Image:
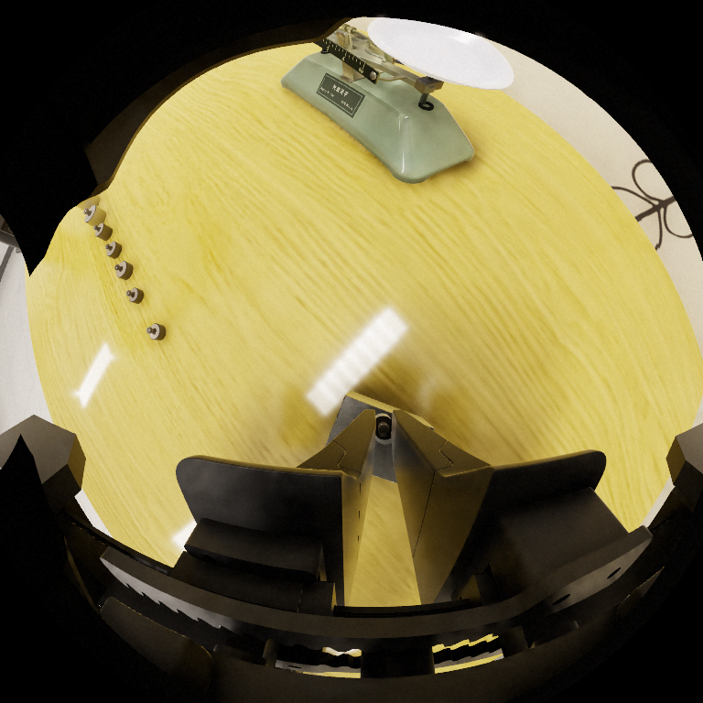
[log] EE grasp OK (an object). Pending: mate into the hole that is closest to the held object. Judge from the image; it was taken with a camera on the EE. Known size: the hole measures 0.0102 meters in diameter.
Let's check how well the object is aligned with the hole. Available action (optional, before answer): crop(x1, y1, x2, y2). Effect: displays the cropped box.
crop(330, 380, 430, 480)
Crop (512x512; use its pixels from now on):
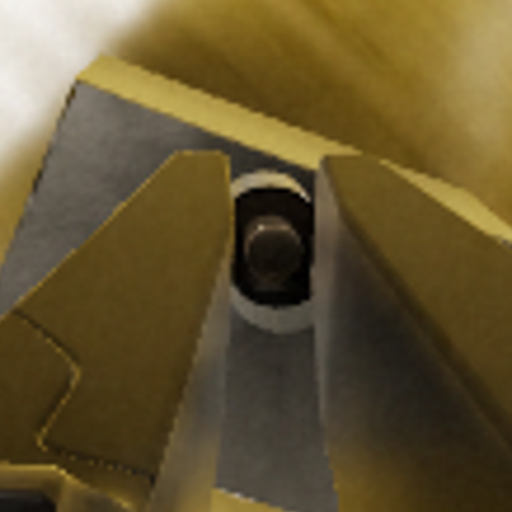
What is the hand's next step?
Shift the object 2 mm right and 5 mm down in the image. Then slide it straight in.
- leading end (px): (263, 221)
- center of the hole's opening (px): (285, 274)
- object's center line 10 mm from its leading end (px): (271, 246)
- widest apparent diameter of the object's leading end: 103 px
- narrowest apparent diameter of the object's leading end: 98 px
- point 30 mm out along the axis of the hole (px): (312, 375)
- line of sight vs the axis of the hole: 13.1°
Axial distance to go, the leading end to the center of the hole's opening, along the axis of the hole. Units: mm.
Unclear when looking along the axis: probably 0 to 11 mm. A look from the side would settle it.
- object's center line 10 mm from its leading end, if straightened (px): (268, 244)
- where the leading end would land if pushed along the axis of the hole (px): (262, 218)
